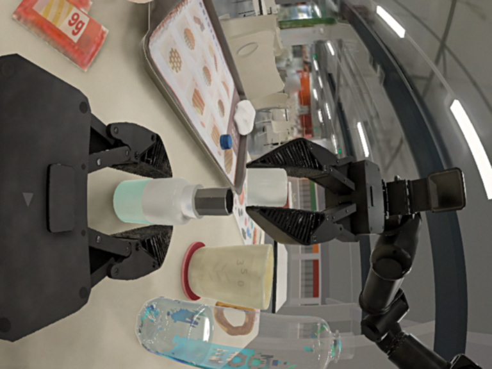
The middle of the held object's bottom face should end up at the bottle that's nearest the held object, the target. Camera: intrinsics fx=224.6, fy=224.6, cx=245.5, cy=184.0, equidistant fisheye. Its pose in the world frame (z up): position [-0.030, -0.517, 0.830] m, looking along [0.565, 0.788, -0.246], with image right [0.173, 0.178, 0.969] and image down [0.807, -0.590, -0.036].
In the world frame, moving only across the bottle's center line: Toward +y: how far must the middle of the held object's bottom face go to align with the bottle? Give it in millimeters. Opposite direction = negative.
-3

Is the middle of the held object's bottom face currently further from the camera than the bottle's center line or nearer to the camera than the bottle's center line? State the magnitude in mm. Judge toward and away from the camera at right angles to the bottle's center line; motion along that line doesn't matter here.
Can't tell exactly from this view: probably between 11 mm nearer and 0 mm. I'd look again from closer, or from another side.

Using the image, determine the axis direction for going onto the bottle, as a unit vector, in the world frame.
[0.00, 0.00, -1.00]

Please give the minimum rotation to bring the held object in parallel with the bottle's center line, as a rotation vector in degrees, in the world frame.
[9, -9, 0]

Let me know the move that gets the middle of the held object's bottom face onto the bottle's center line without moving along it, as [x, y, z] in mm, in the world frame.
[9.6, -3.4, 0.0]

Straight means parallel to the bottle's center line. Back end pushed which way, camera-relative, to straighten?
Toward the camera.

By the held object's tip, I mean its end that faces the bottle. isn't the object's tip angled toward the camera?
yes

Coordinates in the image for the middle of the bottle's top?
(229, 201)

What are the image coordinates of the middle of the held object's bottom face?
(247, 187)

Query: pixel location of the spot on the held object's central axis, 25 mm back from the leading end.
(283, 187)

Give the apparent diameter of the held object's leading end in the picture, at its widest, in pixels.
38 px

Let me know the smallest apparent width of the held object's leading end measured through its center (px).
1 px

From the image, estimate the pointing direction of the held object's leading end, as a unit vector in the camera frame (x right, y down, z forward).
[-1.00, 0.00, 0.03]

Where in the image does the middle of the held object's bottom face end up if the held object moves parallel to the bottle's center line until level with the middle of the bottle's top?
(227, 188)
